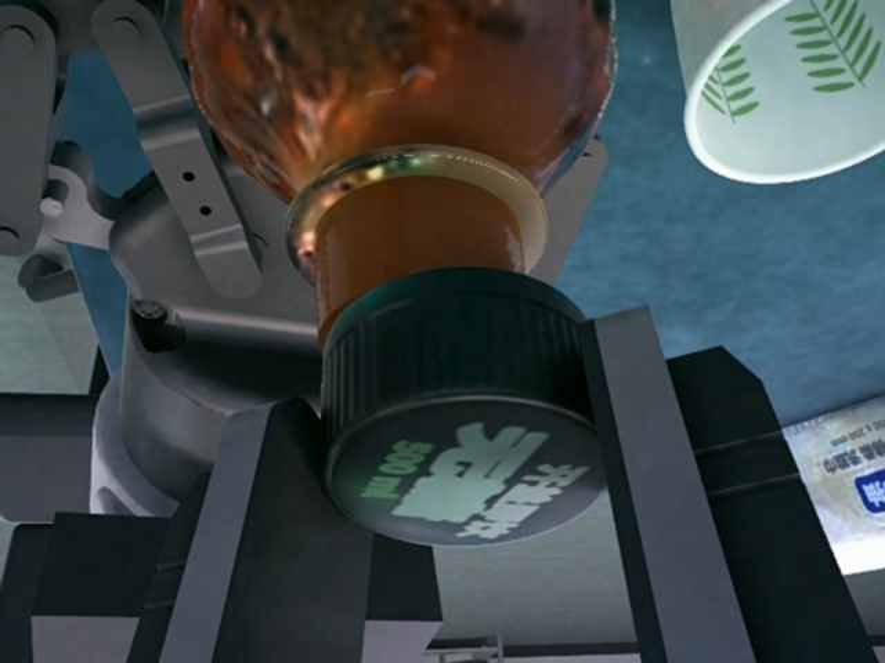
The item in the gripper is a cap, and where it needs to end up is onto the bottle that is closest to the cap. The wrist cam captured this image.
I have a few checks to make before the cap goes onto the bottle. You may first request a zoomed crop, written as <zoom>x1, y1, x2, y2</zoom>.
<zoom>120, 110, 650, 640</zoom>
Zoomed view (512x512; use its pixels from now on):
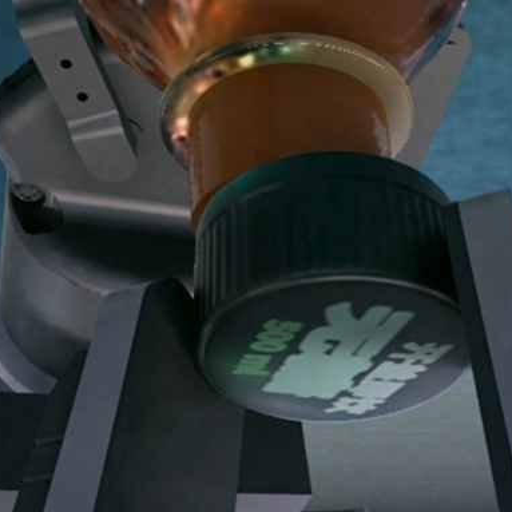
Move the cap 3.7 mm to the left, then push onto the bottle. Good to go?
No. Swing the cap's rear end 10 degrees further from the camera, pivoting on its leading end. Then make that move, and slide it straight on.
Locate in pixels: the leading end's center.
(328,242)
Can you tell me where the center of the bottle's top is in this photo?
(295,224)
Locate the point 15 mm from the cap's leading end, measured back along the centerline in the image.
(334,353)
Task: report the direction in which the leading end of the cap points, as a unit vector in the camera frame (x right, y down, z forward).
[-0.03, -0.75, 0.66]
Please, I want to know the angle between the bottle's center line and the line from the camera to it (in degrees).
60 degrees
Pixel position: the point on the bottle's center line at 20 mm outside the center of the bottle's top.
(303,385)
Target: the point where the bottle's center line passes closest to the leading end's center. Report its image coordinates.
(296,246)
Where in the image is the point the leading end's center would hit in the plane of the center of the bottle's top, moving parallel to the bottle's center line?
(326,220)
